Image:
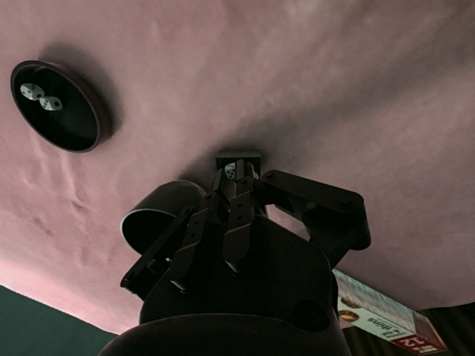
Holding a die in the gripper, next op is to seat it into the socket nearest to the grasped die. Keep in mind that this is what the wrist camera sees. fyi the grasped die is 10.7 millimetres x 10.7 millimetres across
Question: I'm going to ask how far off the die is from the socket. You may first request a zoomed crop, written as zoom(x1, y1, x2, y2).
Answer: zoom(170, 110, 270, 210)
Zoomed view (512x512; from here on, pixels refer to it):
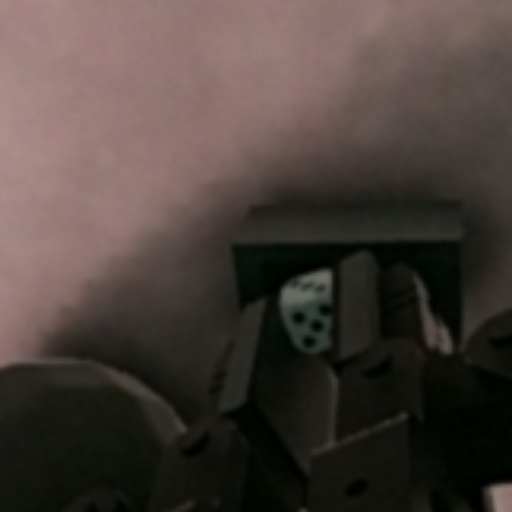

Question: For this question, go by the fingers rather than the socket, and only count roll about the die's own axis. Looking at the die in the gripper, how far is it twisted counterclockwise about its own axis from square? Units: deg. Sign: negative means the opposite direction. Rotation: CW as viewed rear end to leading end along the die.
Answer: -8

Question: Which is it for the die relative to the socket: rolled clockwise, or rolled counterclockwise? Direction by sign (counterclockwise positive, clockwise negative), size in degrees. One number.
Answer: +15

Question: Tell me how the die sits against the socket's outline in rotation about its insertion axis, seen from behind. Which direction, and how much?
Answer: Counterclockwise, 15 degrees

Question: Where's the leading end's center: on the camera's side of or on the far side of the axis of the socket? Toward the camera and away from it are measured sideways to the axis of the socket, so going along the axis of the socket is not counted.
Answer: Camera's side

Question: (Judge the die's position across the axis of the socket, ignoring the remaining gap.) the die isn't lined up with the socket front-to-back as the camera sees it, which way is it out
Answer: forward, toward the camera

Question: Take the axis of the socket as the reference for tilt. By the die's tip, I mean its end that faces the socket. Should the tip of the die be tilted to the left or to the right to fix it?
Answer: The tip should be tilted to the right.

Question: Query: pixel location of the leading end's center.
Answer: [318, 297]

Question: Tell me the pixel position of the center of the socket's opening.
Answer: [300, 294]

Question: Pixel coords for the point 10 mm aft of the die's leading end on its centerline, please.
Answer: [317, 324]

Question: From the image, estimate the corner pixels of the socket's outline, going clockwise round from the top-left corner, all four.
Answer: [267, 266], [328, 265], [333, 320], [274, 321]

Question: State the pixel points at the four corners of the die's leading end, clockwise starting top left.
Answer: [281, 281], [336, 263], [355, 312], [302, 329]

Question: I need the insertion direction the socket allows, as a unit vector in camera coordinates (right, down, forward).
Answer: [0.12, -0.50, 0.86]

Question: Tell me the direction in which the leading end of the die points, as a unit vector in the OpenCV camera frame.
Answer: [0.01, -0.52, 0.85]

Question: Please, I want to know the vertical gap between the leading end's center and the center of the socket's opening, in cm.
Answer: 0.39 cm

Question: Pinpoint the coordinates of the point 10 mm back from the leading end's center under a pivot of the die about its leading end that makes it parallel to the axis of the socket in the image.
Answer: [310, 323]
